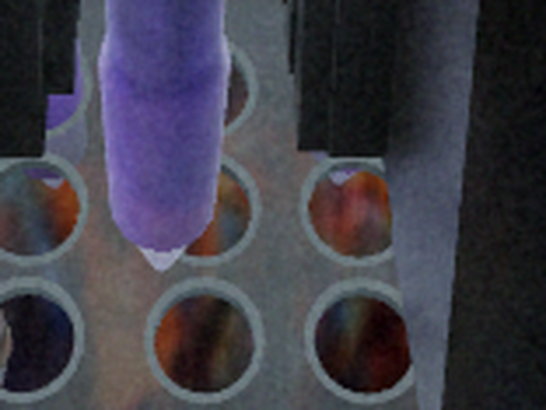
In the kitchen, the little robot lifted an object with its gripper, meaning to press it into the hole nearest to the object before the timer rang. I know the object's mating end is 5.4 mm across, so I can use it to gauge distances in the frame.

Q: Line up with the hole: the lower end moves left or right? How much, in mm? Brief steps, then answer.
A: Lower end at [161, 265], hole at [204, 339]
Gap along the axis ≈ 23.6 mm
Pushed straight in, it lands at [163, 332]
Its miss has a component of 40.8 px left
Scale that way ≈ 8.75 px/mm
Offset = 40.8 / 8.75 = 4.7 mm
Final answer: right, 4.7 mm

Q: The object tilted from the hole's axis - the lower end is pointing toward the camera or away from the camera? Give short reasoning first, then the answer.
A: Lower end at [161, 265]
30 mm back along its center line: [163, 133]
If it were straight, that would be at [158, 159]
The difference has a component of 25.7 px away from the camera
At about 10.73 px/mm, that's 25.7 / 10.73 = 2.4 mm
Its top leans asin(2.4 / 30) = 5° that way, so its lower end points toward the camera
Final answer: toward

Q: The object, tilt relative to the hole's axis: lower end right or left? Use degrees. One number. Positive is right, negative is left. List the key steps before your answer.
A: Lower end at [161, 265]
30 mm back along its center line: [163, 133]
If it were straight, that would be at [158, 159]
The difference has a component of 4.6 px right
At about 10.92 px/mm, that's 4.6 / 10.92 = 0.4 mm
Its top leans asin(0.4 / 30) = 1° that way, so its lower end points left
Final answer: -1

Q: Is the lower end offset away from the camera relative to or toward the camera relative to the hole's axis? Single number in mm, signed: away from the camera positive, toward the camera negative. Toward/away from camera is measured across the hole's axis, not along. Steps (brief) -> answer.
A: Lower end at [161, 265], hole at [204, 339]
Gap along the axis ≈ 23.6 mm
Pushed straight in, it lands at [163, 332]
Its miss has a component of 6.6 px away from the camera
Scale that way ≈ 9.17 px/mm
Offset = 6.6 / 9.17 = 0.7 mm
Final answer: +0.7
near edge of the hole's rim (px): [204, 393]
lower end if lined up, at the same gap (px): [206, 272]
